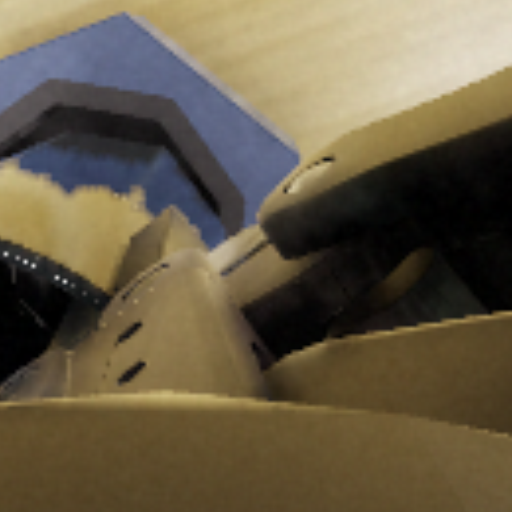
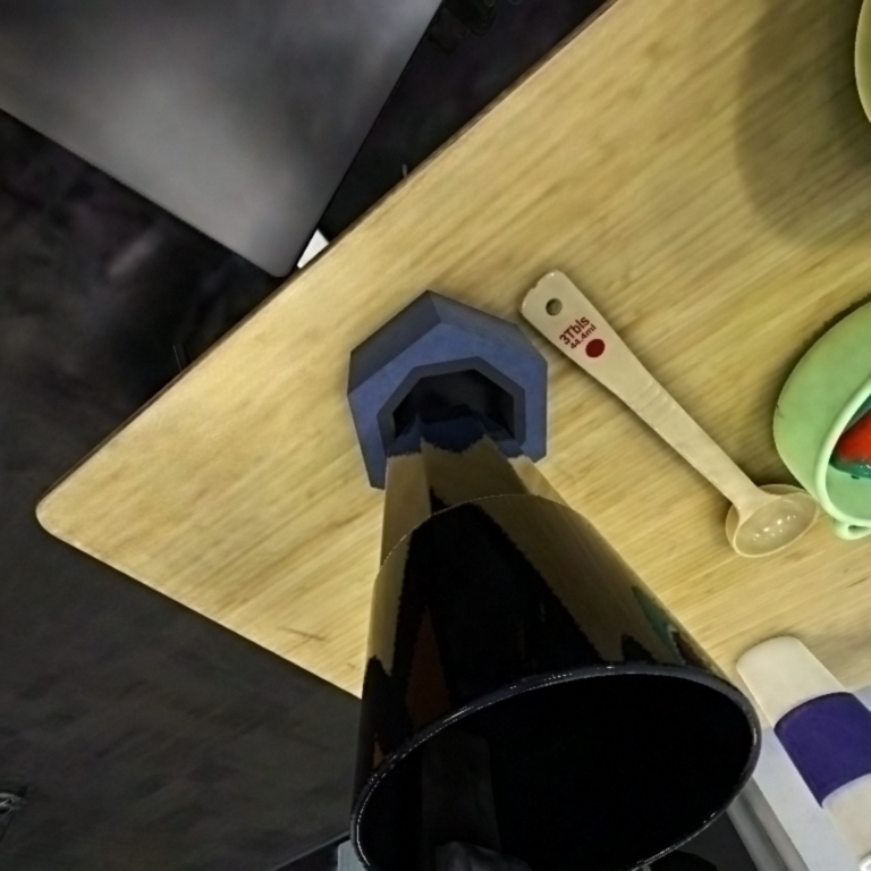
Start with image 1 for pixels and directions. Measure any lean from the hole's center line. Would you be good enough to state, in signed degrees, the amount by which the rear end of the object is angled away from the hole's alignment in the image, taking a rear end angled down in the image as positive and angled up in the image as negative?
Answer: +5.5°
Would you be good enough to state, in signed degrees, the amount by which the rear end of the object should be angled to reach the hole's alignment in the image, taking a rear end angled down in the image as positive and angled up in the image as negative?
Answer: -5.5°
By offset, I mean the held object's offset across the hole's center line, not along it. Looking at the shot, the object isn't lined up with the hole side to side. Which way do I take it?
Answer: Left
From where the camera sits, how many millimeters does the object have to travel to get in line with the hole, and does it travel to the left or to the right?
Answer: 6 mm, to the left
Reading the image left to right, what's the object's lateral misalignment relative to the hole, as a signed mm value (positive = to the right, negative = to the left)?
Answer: +6 mm
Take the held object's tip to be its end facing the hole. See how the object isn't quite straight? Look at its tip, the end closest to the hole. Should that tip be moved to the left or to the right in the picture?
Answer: Left
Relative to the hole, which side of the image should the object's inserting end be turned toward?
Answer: Left
